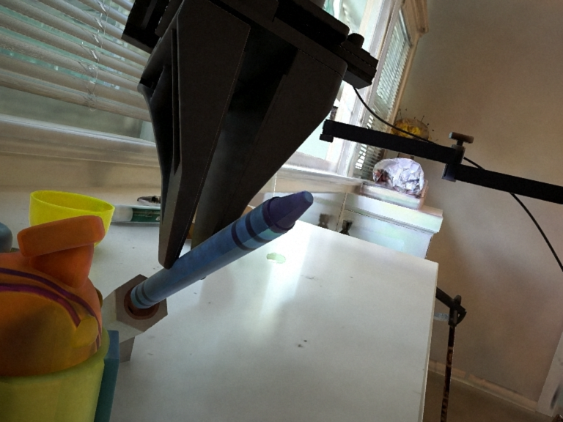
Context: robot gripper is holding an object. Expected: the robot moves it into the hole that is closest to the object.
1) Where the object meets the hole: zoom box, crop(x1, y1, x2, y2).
crop(90, 230, 190, 330)
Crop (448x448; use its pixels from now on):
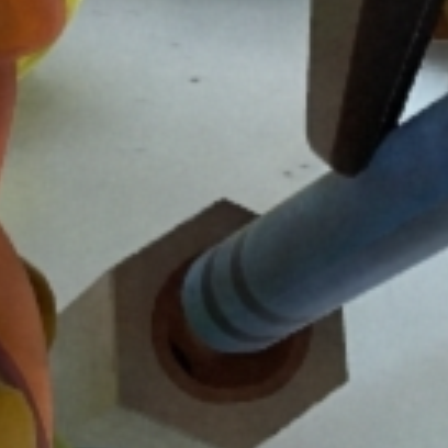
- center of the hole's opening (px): [233, 324]
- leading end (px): [235, 299]
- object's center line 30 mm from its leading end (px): [415, 192]
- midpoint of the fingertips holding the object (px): [399, 182]
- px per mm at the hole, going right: 12.9
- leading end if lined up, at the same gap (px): [244, 317]
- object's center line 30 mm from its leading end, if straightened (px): [359, 215]
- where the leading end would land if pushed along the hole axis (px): [224, 307]
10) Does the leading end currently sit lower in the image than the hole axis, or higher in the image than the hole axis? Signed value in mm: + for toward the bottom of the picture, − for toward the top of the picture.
-1.3
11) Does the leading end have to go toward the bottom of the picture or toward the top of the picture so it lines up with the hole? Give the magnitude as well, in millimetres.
down, 1.3 mm
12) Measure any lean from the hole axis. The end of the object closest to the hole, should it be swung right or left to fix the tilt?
It should be swung right.
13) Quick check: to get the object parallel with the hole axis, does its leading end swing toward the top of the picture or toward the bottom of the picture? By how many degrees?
up, 4°
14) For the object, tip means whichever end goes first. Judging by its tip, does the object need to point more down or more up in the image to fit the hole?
up
